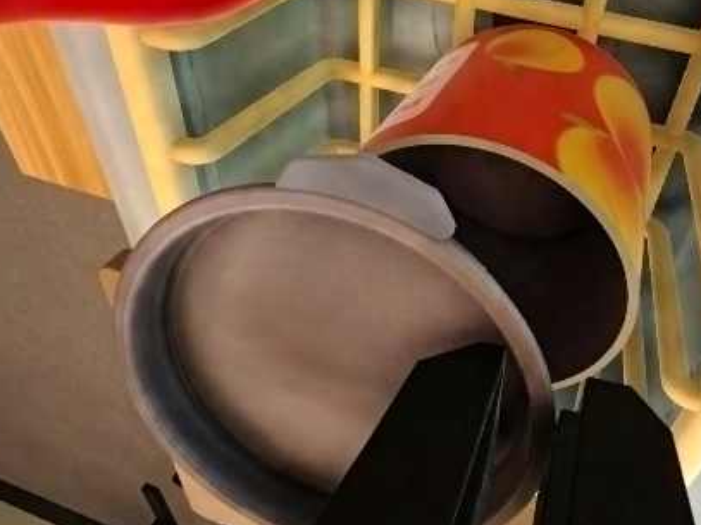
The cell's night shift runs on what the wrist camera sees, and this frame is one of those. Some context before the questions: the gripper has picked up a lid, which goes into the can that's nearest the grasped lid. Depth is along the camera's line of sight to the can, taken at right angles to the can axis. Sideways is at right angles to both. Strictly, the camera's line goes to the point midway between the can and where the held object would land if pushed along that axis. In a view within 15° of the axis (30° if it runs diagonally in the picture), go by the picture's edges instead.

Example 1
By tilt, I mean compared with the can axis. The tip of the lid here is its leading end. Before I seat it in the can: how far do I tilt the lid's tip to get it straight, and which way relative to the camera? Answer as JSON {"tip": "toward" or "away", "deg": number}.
{"tip": "toward", "deg": 14}

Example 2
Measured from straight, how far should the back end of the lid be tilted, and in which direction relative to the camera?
14°, away from the camera

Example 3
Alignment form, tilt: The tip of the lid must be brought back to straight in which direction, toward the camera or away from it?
The tip must be brought back 14° toward the camera.

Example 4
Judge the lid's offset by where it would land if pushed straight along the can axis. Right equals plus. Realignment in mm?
12.0 mm

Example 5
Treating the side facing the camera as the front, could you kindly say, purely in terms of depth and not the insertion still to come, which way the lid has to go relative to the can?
Toward the back

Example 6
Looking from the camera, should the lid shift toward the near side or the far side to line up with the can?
Far side
